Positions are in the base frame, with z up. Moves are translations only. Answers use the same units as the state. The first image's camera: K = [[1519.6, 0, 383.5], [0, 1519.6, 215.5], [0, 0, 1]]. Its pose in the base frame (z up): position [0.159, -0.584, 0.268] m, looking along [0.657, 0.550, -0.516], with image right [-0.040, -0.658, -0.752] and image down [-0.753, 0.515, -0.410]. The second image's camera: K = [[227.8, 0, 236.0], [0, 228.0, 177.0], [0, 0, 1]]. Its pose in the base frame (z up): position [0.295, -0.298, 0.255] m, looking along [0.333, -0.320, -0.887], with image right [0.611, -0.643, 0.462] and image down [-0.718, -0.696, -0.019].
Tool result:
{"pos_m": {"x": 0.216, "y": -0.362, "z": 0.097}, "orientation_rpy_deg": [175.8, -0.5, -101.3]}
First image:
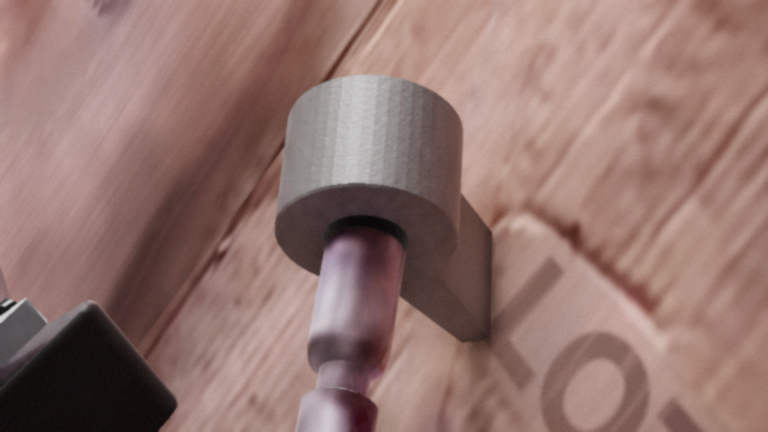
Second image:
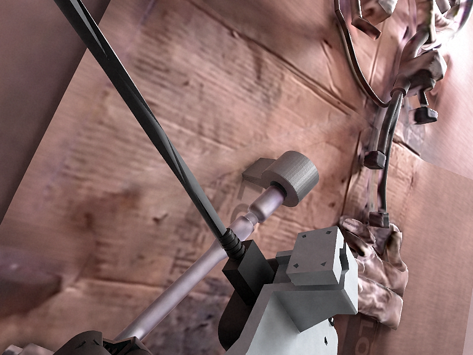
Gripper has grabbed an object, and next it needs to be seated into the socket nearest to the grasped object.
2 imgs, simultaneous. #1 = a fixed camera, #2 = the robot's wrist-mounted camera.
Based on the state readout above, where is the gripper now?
{"x": 0.216, "y": -0.362, "z": 0.097}

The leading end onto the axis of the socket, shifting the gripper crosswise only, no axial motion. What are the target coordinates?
{"x": 0.216, "y": -0.360, "z": 0.096}
